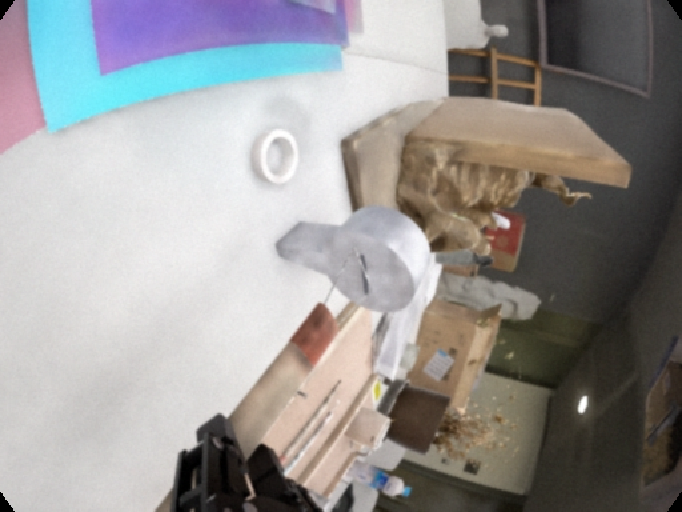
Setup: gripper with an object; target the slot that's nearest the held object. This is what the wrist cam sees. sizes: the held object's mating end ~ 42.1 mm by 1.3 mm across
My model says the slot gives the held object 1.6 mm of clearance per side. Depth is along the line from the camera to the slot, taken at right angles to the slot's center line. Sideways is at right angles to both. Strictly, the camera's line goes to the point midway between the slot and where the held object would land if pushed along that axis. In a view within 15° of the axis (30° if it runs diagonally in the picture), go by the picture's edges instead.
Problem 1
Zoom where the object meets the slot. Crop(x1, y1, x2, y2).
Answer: crop(150, 202, 460, 512)
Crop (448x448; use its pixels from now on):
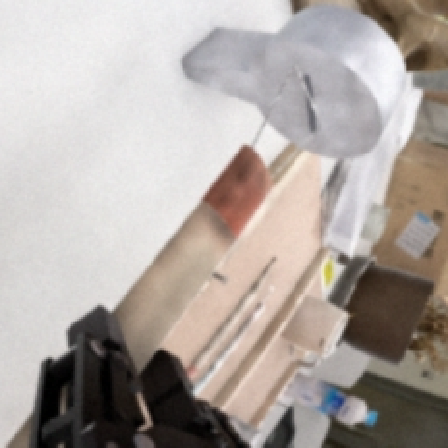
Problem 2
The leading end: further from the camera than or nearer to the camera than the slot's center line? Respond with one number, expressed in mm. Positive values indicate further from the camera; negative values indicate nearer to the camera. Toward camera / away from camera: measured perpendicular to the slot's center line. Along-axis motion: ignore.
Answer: -12
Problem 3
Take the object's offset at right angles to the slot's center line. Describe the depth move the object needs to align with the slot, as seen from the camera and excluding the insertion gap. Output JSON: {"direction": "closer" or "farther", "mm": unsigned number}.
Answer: {"direction": "farther", "mm": 12}
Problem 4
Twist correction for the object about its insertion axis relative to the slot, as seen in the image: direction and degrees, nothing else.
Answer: clockwise 14.3°
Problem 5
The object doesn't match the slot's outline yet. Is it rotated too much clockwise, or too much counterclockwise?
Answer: It's rotated too much counterclockwise.
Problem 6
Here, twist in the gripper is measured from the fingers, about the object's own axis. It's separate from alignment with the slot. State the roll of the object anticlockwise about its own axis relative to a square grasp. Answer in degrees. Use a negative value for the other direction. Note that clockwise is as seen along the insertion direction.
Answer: -7.6
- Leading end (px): x=309, y=96
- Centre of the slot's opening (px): x=310, y=107
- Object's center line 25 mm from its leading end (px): x=285, y=129
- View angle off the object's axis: 51.2°
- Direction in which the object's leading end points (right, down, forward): [0.50, -0.61, 0.62]
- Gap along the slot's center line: 4 mm
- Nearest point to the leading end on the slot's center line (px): x=307, y=111
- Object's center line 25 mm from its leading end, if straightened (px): x=285, y=129
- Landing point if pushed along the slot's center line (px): x=313, y=91
